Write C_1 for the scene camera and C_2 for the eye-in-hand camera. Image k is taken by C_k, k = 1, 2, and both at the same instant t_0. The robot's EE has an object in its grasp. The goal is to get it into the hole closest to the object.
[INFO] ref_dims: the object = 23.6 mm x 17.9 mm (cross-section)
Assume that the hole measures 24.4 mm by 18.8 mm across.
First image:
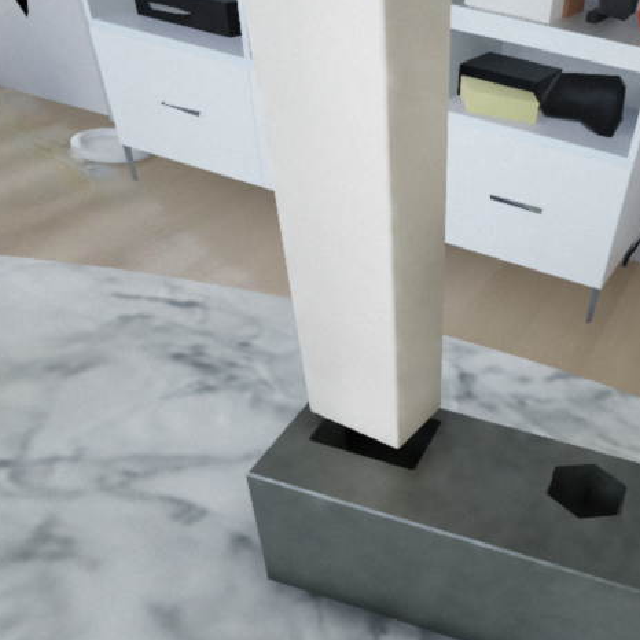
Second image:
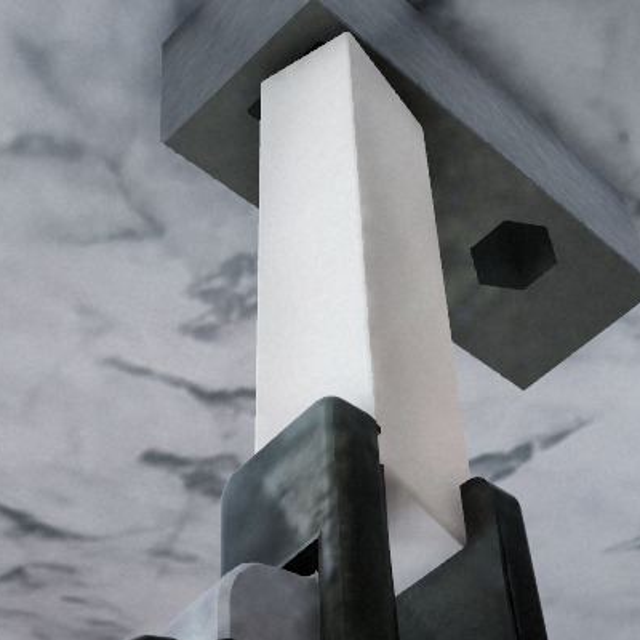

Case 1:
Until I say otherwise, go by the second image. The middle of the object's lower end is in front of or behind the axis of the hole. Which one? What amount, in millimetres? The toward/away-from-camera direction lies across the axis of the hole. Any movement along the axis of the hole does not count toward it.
4 mm in front

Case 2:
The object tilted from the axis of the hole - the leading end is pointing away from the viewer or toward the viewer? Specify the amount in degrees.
0°

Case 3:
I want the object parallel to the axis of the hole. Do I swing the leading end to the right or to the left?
Left

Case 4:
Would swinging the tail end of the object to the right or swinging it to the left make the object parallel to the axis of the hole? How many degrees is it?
3° right

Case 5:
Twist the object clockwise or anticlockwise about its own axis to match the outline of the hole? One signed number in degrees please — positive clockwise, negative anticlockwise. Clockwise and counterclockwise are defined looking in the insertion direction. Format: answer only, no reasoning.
-12

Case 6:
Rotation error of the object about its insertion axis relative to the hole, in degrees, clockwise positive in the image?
+12

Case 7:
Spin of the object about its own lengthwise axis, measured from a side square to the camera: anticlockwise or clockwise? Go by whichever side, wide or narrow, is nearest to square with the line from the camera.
Anticlockwise

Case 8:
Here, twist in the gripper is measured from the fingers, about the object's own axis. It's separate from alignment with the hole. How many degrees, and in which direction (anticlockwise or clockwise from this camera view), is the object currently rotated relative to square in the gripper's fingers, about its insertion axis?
14°, clockwise

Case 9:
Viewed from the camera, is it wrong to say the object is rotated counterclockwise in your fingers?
Yes

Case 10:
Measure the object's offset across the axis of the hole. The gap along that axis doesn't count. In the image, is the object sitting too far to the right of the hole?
Yes

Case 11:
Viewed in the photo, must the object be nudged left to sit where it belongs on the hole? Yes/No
Yes
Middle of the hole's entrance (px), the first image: [377, 430]
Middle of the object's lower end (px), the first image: [376, 409]
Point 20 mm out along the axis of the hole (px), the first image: [376, 349]
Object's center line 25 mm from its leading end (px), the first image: [369, 304]
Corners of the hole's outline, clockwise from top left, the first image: [344, 393], [442, 421], [413, 470], [307, 439]
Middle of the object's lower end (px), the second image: [343, 105]
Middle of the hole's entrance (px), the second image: [334, 116]
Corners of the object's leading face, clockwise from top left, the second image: [258, 81], [348, 28], [424, 128], [339, 175]
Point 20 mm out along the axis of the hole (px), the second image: [345, 183]
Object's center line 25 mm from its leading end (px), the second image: [349, 192]
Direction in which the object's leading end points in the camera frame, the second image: [-0.12, -0.68, 0.72]
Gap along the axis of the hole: 3 mm
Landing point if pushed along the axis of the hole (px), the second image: [342, 97]
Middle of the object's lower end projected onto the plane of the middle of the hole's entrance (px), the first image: [376, 418]
